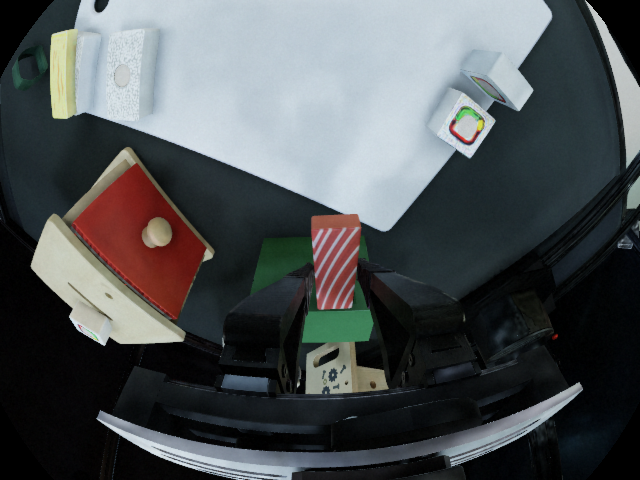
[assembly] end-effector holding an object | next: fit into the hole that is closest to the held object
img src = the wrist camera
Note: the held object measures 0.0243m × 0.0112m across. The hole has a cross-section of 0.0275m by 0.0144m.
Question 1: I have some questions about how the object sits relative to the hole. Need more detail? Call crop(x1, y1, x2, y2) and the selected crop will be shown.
crop(240, 180, 440, 380)
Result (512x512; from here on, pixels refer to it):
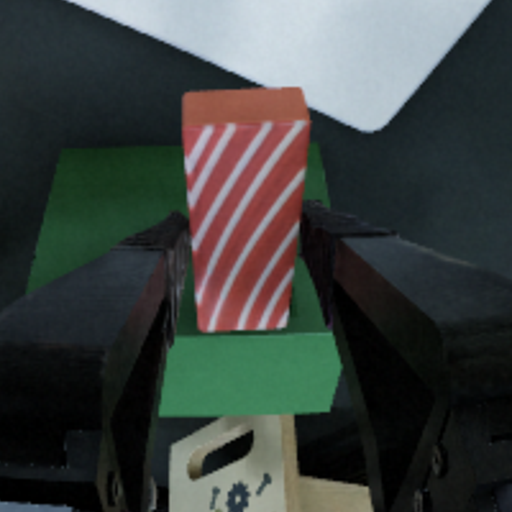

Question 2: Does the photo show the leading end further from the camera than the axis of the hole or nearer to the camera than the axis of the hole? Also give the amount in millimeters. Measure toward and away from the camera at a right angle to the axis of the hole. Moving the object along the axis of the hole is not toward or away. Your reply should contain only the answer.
13 mm nearer

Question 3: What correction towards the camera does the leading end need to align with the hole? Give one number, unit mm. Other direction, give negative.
-13

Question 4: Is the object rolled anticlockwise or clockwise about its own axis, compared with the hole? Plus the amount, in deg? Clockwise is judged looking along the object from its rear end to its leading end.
1.6 deg anticlockwise

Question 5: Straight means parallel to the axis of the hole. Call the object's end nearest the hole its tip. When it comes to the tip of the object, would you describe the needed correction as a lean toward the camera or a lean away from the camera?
Toward

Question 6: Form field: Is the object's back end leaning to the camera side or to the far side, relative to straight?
The back end leans 1.8° to the camera side.

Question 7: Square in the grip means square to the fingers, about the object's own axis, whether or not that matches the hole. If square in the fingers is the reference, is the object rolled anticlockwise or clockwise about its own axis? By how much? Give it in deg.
1.2 deg anticlockwise

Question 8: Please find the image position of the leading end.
(241, 314)

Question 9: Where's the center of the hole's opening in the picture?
(251, 299)

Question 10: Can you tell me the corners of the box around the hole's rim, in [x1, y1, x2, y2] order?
[205, 279, 297, 320]

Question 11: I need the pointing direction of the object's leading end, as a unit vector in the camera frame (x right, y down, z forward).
[0.04, 0.72, 0.69]

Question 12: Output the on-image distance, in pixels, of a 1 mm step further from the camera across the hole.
2.7

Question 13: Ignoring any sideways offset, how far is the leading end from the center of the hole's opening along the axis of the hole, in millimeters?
11 mm

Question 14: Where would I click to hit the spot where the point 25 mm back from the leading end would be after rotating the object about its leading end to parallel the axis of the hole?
(241, 258)

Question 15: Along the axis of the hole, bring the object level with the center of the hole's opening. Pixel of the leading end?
(241, 335)
